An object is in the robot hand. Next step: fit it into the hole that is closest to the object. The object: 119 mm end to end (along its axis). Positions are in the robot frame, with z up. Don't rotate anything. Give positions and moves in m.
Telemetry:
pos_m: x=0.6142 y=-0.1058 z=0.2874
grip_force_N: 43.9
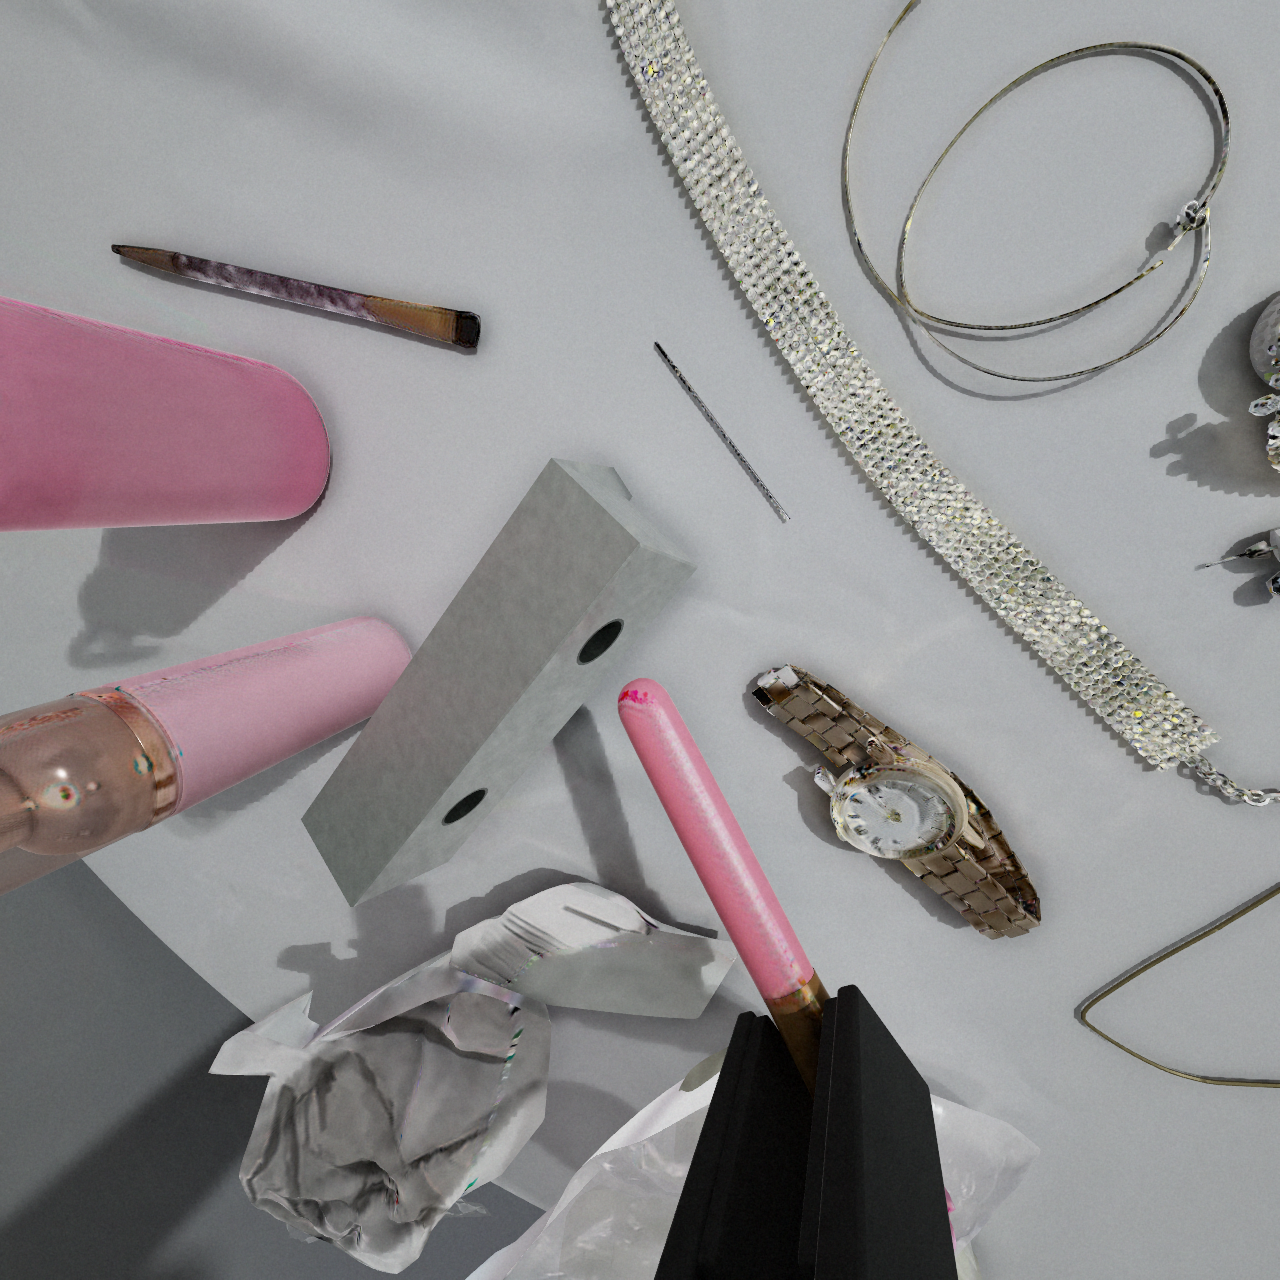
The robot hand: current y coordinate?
-0.1058 m
